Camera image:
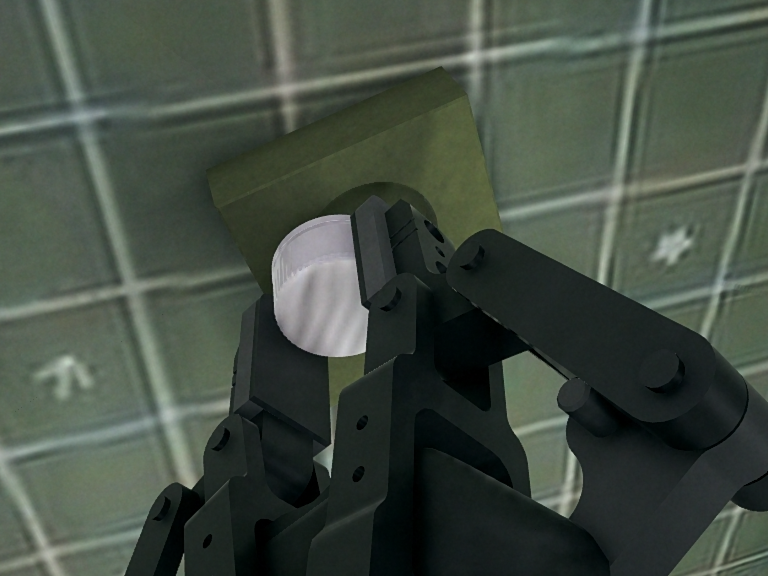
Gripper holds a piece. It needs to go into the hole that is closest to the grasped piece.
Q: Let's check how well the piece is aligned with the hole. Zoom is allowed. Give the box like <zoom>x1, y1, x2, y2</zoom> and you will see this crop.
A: <zoom>120, 30, 570, 480</zoom>
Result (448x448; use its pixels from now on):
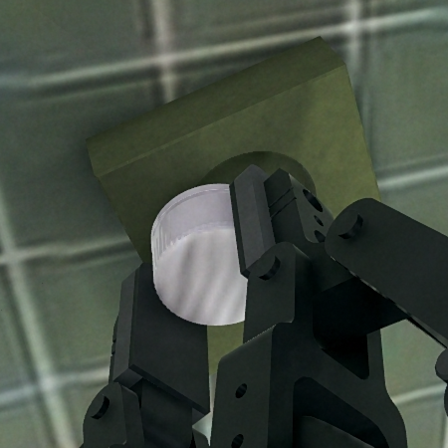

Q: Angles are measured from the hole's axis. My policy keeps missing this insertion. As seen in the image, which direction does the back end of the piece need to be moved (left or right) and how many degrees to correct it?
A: Right, 9 degrees

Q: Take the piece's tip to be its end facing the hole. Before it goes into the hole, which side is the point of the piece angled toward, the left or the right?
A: It's angled toward the right.

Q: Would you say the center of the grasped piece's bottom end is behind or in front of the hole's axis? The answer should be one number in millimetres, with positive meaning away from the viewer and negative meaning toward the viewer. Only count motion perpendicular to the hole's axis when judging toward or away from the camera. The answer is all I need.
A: -4

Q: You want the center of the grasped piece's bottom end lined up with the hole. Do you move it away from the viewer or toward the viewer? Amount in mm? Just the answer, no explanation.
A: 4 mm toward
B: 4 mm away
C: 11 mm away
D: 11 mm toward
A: B

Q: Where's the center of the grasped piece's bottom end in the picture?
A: [215, 236]

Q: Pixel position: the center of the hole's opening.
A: [252, 212]

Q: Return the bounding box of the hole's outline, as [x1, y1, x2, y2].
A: [184, 151, 316, 267]

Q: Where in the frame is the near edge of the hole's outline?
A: [228, 159]

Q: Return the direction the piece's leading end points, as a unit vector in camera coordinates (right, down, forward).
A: [-0.14, -0.63, 0.77]

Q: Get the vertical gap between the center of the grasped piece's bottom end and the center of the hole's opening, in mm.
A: 9

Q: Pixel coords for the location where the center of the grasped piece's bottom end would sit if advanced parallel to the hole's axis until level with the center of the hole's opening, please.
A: [207, 217]

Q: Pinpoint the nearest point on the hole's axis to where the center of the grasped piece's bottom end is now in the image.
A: [261, 230]
